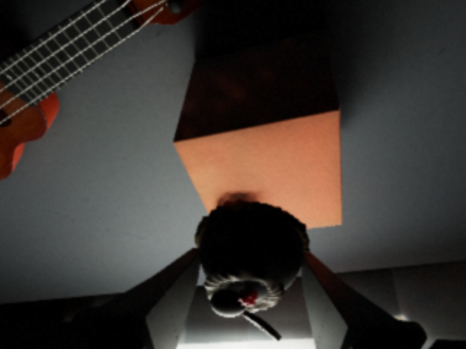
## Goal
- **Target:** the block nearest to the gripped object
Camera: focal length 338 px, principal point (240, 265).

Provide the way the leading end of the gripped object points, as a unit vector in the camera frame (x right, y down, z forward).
[0.08, -0.83, 0.56]
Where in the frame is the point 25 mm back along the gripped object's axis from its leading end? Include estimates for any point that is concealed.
(249, 277)
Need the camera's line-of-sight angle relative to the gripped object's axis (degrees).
52 degrees
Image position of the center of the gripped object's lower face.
(252, 240)
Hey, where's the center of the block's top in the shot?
(267, 188)
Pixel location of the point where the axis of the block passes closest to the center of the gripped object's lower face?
(265, 256)
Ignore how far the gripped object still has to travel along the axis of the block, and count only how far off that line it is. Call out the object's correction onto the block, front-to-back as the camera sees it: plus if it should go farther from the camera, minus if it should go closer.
+15.4 mm
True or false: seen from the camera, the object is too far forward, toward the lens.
True
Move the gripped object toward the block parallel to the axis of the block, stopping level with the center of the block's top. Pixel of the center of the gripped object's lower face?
(256, 170)
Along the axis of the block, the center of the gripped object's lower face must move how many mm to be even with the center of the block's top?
58.6 mm
